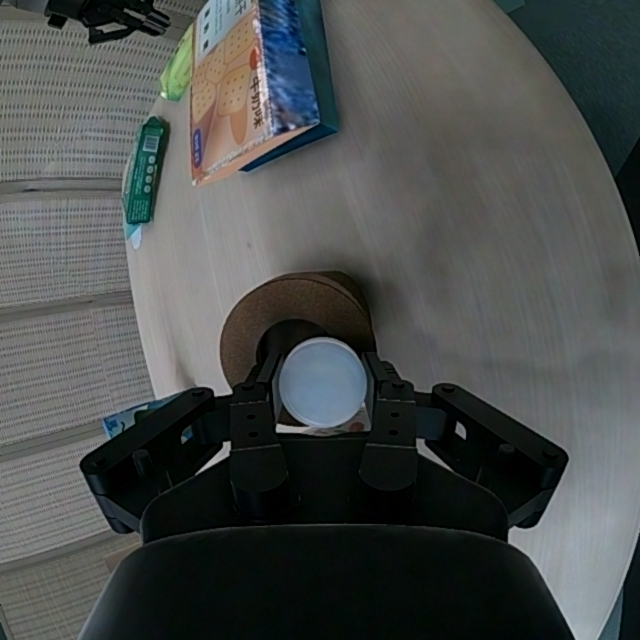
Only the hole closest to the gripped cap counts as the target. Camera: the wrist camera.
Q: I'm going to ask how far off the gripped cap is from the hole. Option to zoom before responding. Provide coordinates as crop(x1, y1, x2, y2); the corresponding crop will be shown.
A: crop(180, 220, 430, 470)
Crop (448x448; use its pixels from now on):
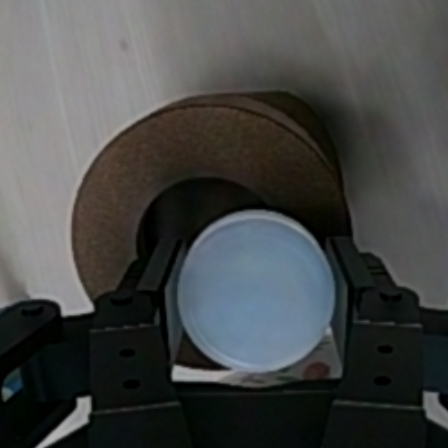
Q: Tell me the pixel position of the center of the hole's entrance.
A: (208, 249)
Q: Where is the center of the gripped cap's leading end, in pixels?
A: (255, 282)
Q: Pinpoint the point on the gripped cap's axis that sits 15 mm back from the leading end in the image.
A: (256, 295)
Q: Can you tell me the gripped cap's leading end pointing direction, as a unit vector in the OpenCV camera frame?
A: [0.00, -0.03, 1.00]
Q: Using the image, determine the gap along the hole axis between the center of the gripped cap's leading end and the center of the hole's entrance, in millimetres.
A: 8.9
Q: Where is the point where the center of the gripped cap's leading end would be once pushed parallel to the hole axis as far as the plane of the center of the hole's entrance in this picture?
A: (256, 270)
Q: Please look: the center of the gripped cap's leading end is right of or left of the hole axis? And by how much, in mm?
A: 14.7 mm right
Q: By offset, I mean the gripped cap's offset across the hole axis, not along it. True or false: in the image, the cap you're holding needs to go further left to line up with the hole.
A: True
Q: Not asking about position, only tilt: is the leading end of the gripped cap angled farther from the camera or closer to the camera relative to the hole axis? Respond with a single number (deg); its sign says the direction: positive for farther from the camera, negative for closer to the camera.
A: +12
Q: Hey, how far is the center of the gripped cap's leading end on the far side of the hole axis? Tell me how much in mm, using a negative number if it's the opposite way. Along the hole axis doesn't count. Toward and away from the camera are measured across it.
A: +4.6
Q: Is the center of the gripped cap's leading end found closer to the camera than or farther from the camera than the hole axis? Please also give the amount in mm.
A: 4.6 mm farther
